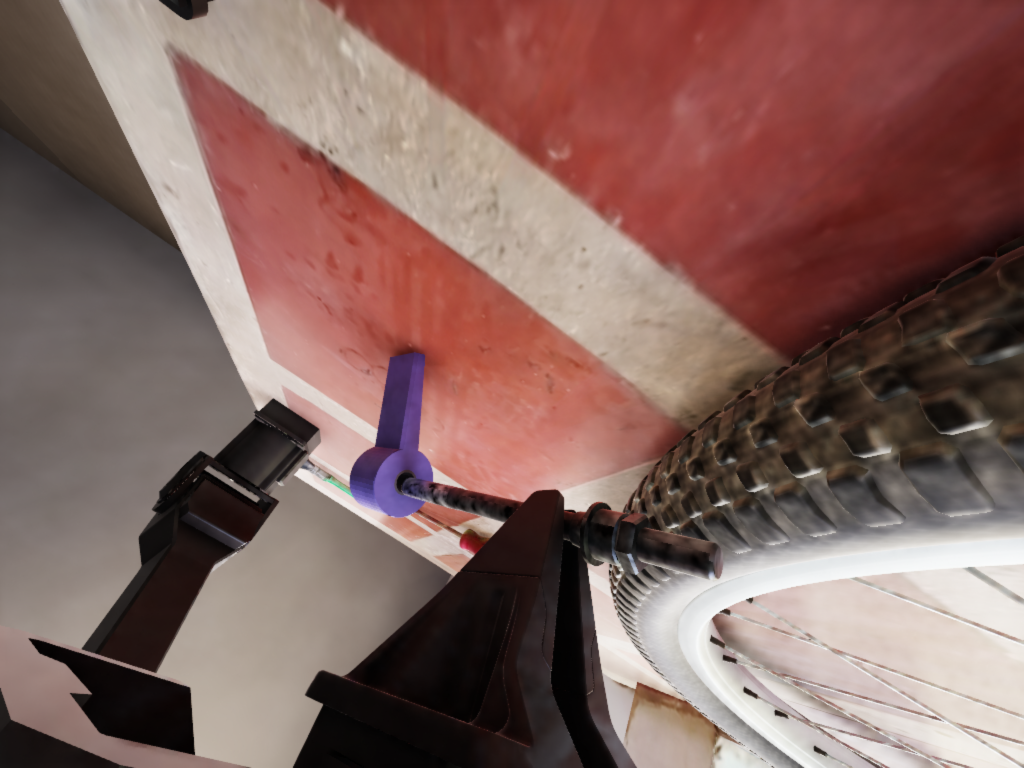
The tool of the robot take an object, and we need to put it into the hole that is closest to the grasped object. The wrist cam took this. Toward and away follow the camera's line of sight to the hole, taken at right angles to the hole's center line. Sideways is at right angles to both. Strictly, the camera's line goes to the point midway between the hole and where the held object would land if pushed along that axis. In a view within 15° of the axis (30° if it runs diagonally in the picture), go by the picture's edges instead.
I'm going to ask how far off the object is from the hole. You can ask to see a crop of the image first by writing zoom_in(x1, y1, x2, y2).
zoom_in(360, 430, 460, 530)
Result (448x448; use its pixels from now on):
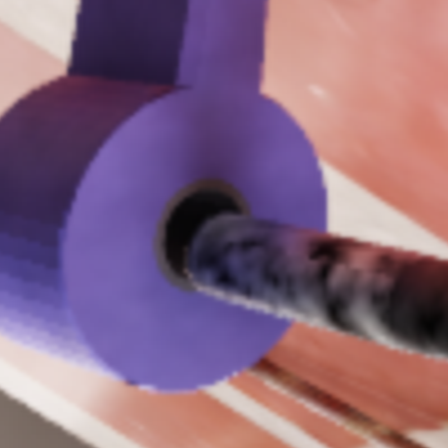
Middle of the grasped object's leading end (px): (217, 253)
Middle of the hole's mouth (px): (204, 235)
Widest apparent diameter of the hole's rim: 97 px
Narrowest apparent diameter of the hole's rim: 77 px
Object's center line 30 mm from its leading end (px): (378, 292)
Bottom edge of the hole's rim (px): (190, 282)
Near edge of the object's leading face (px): (182, 245)
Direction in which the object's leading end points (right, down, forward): [-0.73, 0.05, 0.69]
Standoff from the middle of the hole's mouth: 1.2 mm
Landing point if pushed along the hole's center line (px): (211, 251)
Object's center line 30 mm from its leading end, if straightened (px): (380, 291)
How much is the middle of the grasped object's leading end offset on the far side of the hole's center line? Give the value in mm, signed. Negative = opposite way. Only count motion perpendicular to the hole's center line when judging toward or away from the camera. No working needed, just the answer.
1.5
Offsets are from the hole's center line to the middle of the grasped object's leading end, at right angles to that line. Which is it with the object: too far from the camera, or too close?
Too far from the camera, 1.5 mm.
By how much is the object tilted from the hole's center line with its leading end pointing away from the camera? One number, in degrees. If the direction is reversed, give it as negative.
0
